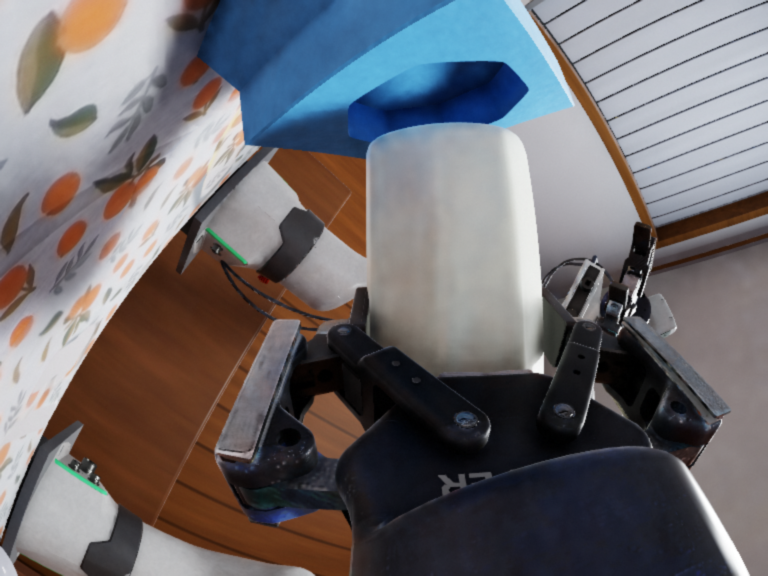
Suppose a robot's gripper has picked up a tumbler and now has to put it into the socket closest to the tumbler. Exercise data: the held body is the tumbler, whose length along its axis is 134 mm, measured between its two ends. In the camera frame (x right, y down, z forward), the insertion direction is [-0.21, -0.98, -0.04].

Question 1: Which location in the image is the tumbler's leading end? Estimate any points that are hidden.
[442, 140]

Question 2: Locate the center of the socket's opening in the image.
[437, 110]

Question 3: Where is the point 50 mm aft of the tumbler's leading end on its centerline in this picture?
[451, 254]

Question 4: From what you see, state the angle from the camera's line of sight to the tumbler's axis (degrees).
78°

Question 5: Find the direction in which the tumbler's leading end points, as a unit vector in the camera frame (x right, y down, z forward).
[-0.08, -0.98, -0.20]

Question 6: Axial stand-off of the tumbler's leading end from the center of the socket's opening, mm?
6 mm

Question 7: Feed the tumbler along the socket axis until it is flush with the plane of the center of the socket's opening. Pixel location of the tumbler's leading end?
[439, 127]

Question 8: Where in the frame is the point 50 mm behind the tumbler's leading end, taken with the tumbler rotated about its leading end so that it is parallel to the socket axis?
[469, 252]

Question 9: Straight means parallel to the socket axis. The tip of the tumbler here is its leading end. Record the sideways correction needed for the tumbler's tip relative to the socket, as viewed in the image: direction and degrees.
Left, 9°

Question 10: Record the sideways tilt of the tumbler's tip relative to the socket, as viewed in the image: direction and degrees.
Right, 9°

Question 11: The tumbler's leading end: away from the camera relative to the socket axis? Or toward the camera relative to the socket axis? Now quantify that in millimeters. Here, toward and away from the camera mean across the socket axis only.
away, 19 mm

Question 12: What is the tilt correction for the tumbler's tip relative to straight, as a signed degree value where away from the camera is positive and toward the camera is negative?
+7°
